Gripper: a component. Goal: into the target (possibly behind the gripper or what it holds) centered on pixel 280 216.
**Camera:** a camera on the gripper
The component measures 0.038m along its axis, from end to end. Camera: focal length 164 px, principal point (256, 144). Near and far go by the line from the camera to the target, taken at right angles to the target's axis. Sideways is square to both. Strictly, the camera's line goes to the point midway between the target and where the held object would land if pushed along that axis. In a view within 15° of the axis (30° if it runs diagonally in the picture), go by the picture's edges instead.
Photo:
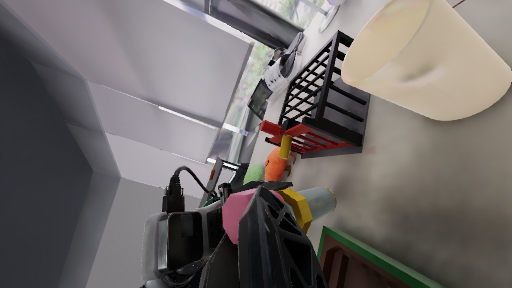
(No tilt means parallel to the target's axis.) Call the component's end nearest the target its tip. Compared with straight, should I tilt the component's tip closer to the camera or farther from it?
Closer to the camera.

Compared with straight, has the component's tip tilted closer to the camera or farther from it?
Farther from the camera.

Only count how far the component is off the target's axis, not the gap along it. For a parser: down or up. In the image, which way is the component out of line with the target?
up

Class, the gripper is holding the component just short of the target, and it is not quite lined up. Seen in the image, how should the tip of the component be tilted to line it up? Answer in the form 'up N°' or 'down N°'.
down 4°

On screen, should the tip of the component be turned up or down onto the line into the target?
down
